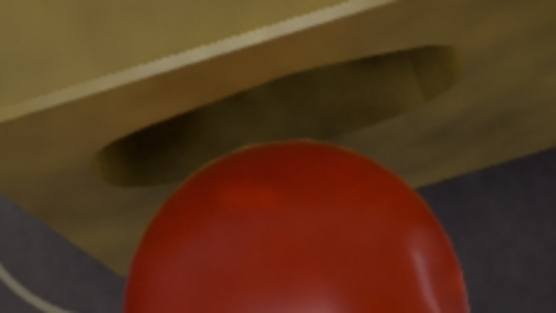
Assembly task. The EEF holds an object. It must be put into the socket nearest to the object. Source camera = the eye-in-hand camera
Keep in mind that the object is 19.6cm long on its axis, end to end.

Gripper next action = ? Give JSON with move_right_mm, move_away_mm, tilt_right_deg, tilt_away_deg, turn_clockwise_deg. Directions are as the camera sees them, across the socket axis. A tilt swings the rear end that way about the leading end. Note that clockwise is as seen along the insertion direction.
{"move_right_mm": 0.4, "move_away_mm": -0.4, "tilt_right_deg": 12, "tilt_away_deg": -2, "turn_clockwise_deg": 0}
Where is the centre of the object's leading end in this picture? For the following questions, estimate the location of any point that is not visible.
[280, 145]
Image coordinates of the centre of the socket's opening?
[279, 119]
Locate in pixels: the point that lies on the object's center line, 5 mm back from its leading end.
[287, 229]
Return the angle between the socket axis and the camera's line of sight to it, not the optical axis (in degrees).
72 degrees
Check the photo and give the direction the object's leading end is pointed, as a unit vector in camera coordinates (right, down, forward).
[-0.06, -0.94, 0.35]
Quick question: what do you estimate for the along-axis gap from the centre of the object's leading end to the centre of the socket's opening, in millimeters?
1.4 mm
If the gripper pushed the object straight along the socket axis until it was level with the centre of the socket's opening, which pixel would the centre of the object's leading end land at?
[274, 123]
